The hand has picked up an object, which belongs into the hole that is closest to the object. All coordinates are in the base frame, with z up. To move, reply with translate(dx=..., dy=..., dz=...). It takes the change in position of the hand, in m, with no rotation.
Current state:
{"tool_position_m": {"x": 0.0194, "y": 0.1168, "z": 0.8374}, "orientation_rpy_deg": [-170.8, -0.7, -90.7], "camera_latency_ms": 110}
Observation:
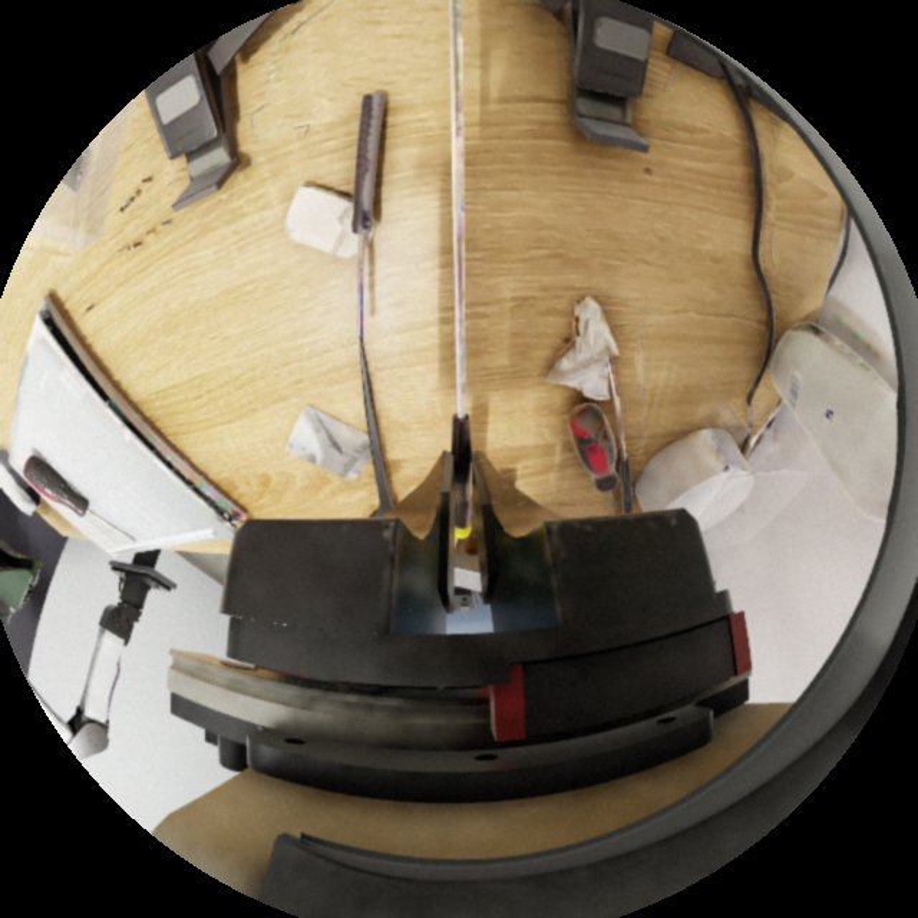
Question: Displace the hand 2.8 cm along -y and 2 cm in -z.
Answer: translate(dx=0.0000, dy=-0.0280, dz=-0.0200)
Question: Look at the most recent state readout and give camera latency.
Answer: 110 ms
